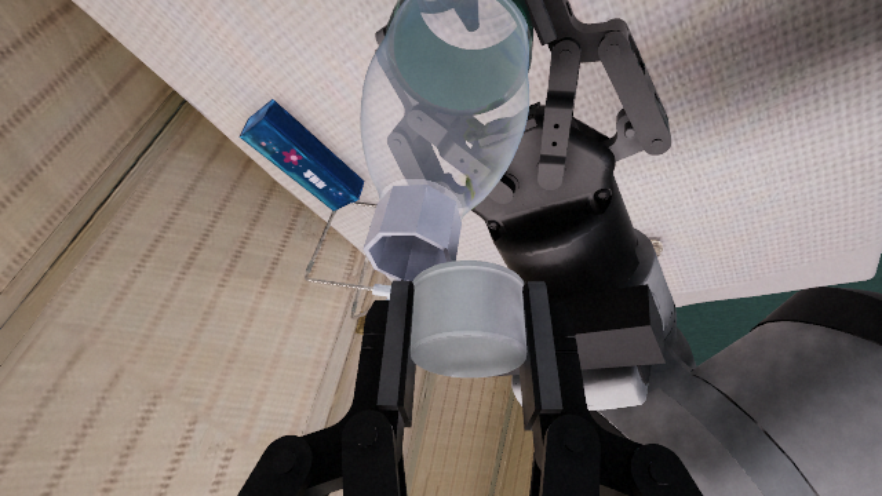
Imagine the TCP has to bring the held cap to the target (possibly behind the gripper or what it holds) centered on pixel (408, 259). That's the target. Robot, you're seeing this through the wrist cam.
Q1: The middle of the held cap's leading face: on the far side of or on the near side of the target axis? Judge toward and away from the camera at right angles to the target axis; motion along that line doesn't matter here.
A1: far side
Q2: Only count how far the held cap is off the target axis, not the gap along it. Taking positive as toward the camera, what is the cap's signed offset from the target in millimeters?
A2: -6.5 mm
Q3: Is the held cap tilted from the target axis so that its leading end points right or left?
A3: left
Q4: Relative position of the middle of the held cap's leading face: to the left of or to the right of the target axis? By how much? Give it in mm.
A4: right, 18.8 mm
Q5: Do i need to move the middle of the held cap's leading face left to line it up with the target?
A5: yes
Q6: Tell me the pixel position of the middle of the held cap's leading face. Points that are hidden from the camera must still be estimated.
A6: (467, 290)
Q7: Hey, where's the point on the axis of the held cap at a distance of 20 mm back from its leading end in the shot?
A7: (468, 354)
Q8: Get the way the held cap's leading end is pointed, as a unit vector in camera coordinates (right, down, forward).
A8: [0.03, -0.82, 0.56]
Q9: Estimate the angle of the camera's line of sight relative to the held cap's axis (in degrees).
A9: 61 degrees
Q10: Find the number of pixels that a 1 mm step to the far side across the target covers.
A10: 1.9
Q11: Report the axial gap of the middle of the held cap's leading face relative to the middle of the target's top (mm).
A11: 2.6 mm
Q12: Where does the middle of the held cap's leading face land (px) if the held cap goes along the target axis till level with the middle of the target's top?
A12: (468, 283)
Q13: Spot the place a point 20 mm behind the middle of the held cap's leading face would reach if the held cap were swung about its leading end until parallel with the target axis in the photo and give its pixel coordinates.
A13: (459, 352)
